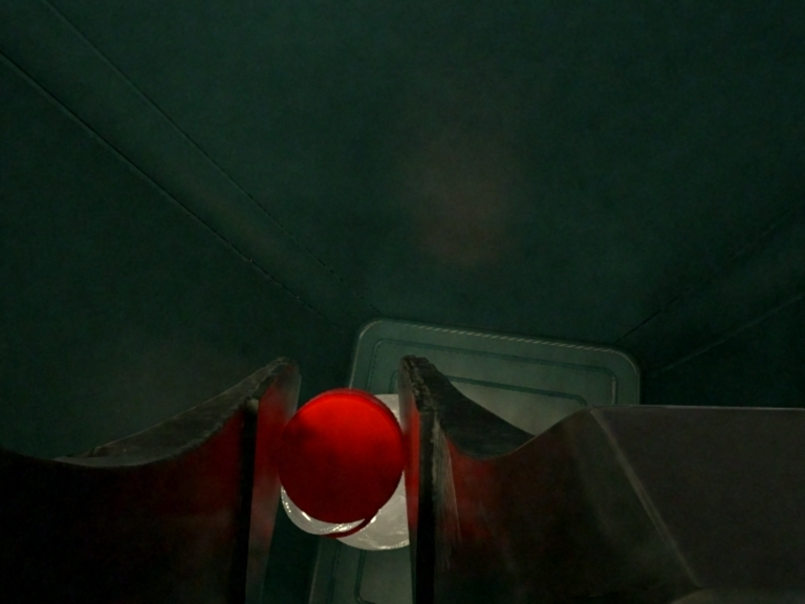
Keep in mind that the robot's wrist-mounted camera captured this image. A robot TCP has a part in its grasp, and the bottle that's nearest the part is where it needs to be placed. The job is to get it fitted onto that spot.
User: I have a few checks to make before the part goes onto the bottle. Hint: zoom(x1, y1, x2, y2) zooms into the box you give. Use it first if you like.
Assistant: zoom(210, 274, 540, 604)
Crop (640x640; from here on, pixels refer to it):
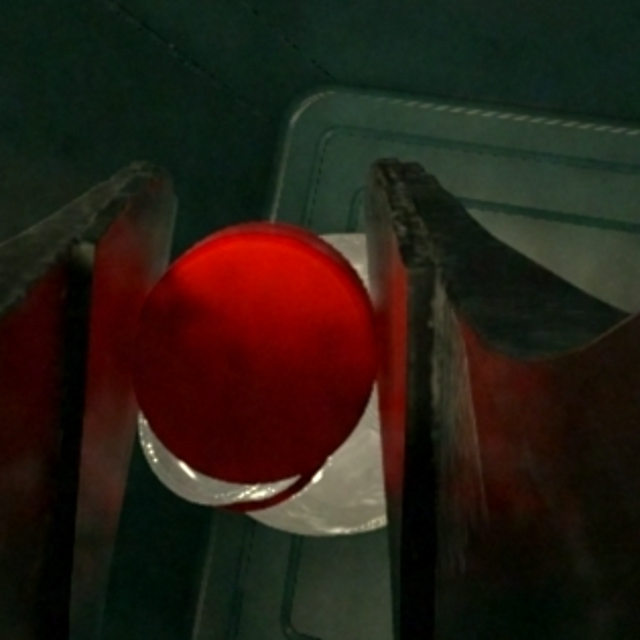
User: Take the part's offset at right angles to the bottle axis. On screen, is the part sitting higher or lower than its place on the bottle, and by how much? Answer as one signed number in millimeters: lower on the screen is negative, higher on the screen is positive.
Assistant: +9.1 mm
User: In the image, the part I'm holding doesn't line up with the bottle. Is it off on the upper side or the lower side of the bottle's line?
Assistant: upper
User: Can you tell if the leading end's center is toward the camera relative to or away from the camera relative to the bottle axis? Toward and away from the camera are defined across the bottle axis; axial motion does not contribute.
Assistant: toward
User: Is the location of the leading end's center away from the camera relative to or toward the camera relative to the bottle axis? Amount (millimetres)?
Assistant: 13.7 mm toward
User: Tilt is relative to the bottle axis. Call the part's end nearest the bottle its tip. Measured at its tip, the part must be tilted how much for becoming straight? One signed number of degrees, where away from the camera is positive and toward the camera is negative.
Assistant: -12°
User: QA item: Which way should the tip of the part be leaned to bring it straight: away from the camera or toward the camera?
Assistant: The tip should be leaned 12° toward the camera.
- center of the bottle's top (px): (213, 415)
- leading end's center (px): (263, 337)
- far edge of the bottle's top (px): (137, 431)
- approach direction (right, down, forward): [0.21, 0.25, 0.94]
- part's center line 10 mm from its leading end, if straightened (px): (238, 340)
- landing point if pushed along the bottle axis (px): (289, 334)
